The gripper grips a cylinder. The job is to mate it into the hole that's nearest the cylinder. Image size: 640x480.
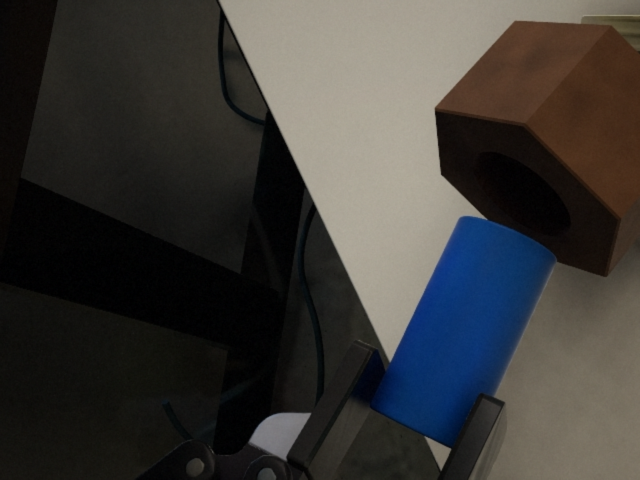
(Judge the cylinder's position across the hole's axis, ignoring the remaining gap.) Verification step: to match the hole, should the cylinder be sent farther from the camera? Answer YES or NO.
NO
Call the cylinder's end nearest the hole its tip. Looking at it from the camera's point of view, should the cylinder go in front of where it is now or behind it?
front
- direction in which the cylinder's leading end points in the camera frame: [0.44, -0.89, 0.12]
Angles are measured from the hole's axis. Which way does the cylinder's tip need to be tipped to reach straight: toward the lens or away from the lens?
Away from the lens, by 10°.
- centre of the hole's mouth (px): (520, 194)
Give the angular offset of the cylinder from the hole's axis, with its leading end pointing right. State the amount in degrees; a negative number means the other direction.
-15
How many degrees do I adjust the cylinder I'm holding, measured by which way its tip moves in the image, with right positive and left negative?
15°
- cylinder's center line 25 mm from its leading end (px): (470, 318)
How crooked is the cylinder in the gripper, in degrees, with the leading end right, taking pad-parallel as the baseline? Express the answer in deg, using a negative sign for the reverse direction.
2
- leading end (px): (507, 239)
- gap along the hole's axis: 8.9 mm
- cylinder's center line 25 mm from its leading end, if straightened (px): (453, 303)
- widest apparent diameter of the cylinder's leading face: 107 px
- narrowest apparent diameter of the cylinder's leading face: 21 px
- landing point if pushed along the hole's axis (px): (526, 216)
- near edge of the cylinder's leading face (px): (518, 231)
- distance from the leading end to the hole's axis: 10.3 mm
